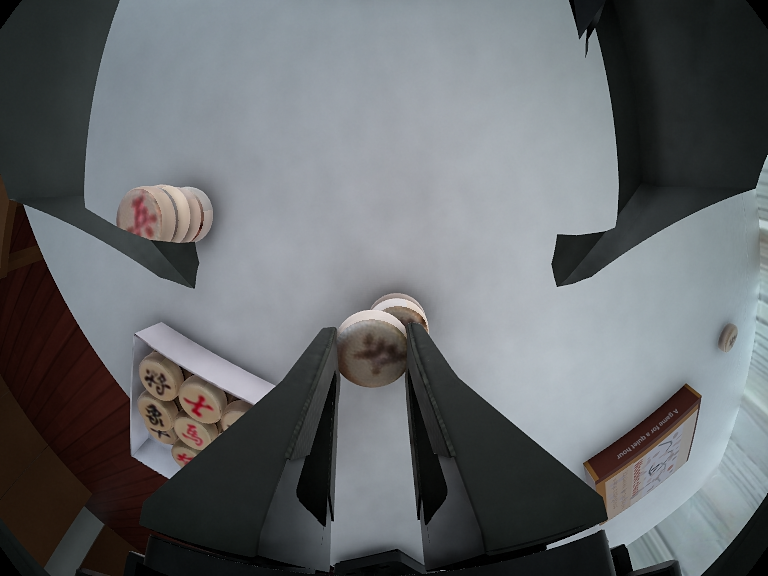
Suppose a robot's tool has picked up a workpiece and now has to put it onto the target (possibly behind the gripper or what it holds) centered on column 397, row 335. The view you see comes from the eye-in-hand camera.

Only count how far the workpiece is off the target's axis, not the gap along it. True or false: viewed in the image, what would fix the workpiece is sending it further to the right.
True
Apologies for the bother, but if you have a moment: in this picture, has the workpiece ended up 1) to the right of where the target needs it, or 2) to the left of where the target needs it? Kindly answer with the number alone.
2
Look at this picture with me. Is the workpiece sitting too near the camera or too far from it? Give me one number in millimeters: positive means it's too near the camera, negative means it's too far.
+5.4 mm
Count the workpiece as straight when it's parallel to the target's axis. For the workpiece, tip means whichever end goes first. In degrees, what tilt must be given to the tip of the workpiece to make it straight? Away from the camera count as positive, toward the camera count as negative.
-3°
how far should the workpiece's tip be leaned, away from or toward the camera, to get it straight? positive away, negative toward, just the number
-3°
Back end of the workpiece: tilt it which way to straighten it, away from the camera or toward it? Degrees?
Away from the camera, 3°
